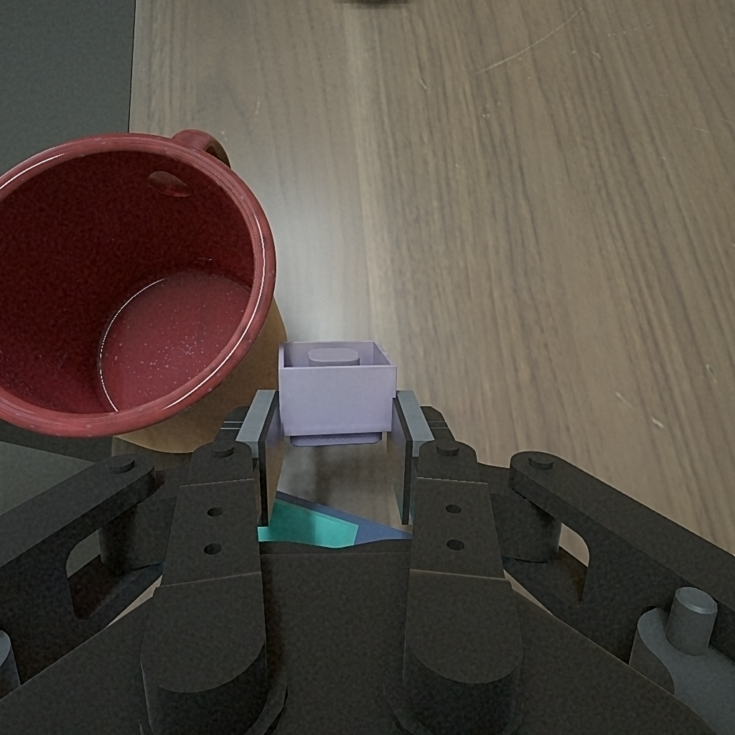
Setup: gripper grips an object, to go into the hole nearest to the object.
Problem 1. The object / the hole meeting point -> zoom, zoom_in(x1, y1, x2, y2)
zoom_in(140, 300, 540, 700)
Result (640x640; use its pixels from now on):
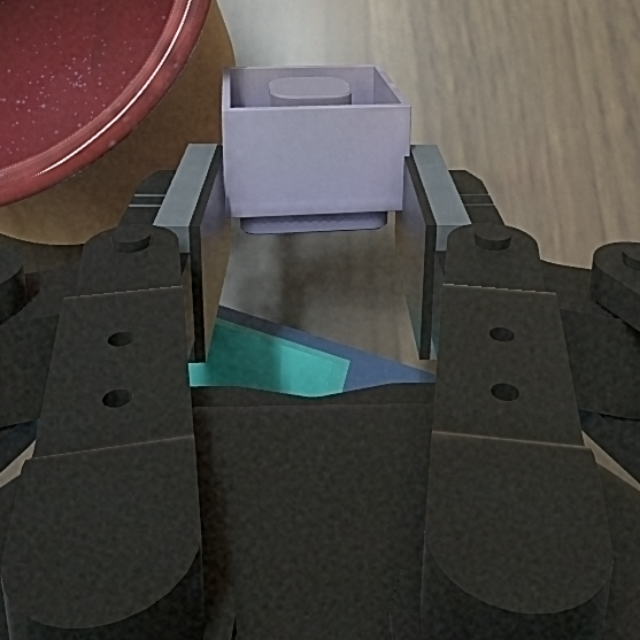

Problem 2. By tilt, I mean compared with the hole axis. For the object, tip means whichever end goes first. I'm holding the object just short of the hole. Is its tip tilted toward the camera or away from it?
Away from the camera.

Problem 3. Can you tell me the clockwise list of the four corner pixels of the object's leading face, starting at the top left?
[238, 182], [367, 177], [390, 229], [240, 236]

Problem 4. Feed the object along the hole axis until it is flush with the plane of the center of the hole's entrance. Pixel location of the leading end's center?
[266, 352]

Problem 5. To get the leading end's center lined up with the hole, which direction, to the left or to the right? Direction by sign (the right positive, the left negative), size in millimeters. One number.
-4

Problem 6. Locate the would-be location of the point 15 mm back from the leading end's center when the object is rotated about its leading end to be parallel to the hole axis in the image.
[331, 130]

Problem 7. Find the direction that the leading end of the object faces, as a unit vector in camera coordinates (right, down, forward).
[-0.02, 0.96, 0.27]

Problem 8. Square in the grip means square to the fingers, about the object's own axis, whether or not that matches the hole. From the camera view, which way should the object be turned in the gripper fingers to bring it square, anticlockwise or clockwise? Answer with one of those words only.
clockwise

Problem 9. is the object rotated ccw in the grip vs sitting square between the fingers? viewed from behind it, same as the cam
yes

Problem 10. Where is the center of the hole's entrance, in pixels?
[238, 369]

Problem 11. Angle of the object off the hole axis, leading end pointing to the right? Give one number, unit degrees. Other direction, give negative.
15.3

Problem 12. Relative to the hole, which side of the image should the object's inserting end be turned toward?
Left

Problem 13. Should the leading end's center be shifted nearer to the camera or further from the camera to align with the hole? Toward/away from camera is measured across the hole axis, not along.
Nearer

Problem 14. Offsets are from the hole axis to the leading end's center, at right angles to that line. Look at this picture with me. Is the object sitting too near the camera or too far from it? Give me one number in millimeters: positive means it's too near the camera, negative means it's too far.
-10 mm

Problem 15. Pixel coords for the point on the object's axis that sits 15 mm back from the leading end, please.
[309, 130]

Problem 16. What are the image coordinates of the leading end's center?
[309, 204]

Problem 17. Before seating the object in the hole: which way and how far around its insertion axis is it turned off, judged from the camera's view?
counterclockwise 15.6°

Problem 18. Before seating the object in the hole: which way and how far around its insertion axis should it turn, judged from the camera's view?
clockwise 15.6°

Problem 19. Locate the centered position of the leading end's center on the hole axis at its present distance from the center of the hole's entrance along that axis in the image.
[284, 211]

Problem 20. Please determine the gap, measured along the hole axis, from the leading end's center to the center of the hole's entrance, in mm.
31
